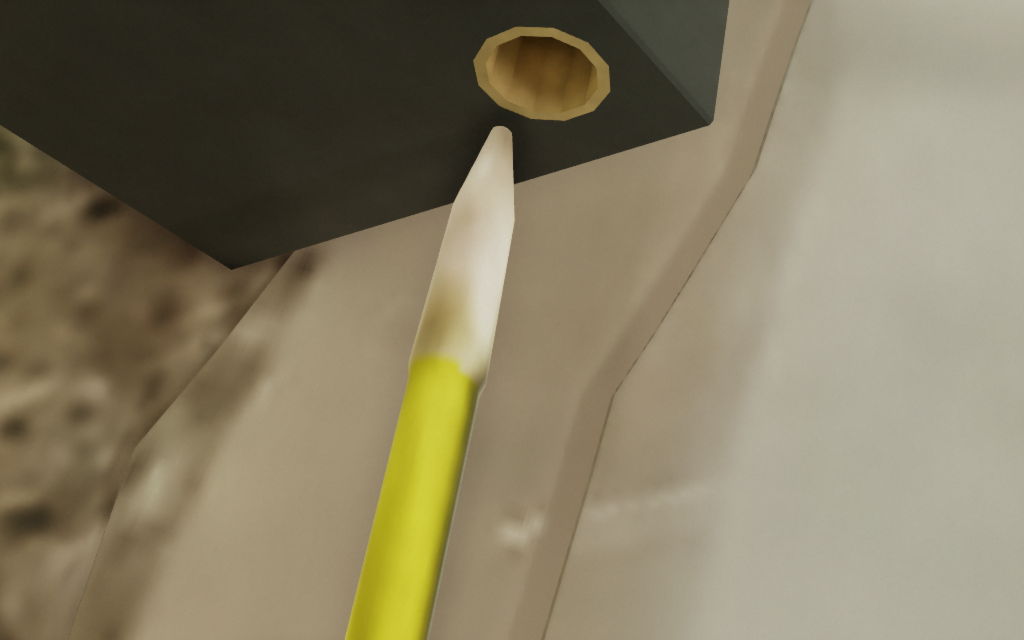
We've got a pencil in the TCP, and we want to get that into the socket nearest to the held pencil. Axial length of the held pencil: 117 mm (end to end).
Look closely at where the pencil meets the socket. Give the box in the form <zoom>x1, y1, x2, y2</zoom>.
<zoom>310, 0, 870, 560</zoom>
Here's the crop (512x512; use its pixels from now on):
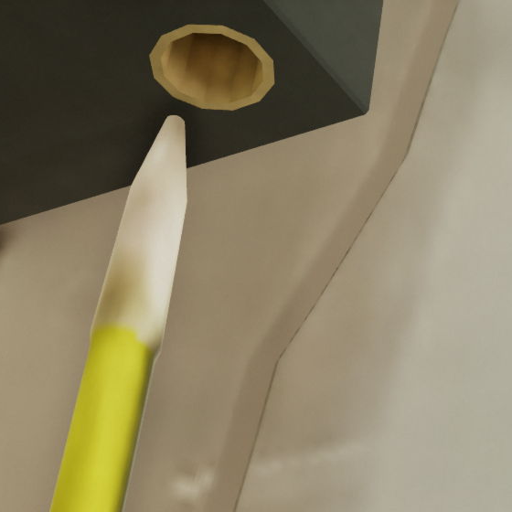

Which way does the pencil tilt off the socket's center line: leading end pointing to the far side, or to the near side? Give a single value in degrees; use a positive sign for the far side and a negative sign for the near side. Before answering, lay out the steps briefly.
If it were straight, the pencil would be seen about 54° from end-on
It's seen about 55° from end-on
Its tail end leans 55 - 54 = 1° to the far side, so its leading end points to the near side
Answer: -1

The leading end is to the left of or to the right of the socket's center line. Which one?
left

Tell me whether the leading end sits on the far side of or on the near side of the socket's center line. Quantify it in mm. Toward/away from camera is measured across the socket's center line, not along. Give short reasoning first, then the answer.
Leading end at x=175, y=121, socket at x=211, y=69
Gap along the axis ≈ 0.8 mm
Pushed straight in, it lands at x=176, y=114
Its miss has a component of 51.9 px to the far side
Scale that way ≈ 6.64 px/mm
Offset = 51.9 / 6.64 = 7.8 mm
Answer: far side, 7.8 mm
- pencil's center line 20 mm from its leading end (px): x=133, y=305
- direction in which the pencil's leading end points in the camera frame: [0.18, -0.88, 0.44]
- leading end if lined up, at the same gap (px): x=210, y=76
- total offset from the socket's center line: 8.1 mm
